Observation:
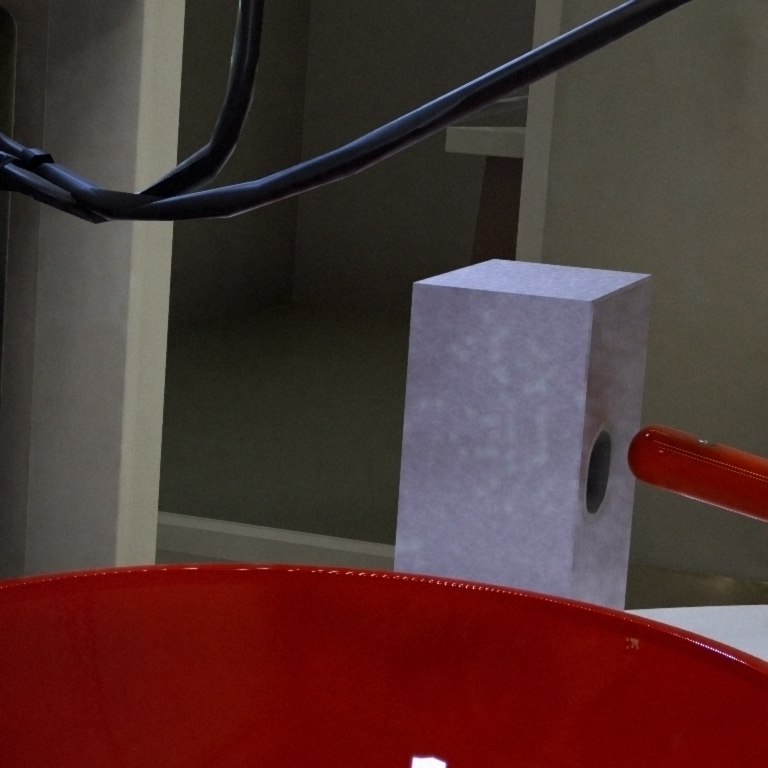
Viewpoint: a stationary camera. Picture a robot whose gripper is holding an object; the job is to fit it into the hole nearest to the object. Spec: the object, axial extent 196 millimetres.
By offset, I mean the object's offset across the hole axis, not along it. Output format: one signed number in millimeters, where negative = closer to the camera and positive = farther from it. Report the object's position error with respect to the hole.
5
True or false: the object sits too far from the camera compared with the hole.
True
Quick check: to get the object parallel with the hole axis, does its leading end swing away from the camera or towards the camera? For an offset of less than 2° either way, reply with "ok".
away
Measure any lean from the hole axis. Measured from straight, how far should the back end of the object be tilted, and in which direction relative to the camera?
4°, toward the camera
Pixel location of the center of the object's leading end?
(629, 445)
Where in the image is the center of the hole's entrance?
(598, 472)
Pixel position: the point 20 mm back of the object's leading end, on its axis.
(712, 473)
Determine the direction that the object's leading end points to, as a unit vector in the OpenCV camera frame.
[-0.92, -0.31, 0.25]
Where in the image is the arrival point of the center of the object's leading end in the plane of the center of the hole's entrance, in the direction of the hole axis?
(607, 442)
